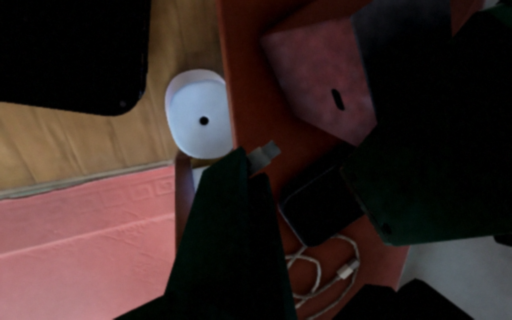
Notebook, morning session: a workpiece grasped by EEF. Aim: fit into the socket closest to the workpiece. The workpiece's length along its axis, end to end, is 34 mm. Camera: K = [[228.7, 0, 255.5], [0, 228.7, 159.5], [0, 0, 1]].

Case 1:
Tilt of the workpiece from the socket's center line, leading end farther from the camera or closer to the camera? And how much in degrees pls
Closer, 13°
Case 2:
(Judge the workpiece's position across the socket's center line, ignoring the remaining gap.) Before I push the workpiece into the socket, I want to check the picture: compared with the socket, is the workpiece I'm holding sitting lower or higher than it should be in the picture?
lower
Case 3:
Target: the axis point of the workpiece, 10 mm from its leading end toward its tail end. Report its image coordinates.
(260, 157)
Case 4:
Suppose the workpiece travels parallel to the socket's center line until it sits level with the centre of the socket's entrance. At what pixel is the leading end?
(336, 105)
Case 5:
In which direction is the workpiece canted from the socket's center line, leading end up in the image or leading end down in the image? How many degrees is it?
Up, 1°
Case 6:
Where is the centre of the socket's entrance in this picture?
(337, 99)
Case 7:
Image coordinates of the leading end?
(277, 146)
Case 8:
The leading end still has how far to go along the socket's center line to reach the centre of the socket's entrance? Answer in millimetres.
35 mm
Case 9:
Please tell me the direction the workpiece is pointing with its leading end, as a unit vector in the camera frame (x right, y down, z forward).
[0.80, -0.56, -0.19]
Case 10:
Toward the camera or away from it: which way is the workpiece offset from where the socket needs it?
Away
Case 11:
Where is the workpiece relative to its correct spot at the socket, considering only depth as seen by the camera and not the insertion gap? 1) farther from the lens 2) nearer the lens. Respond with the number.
1
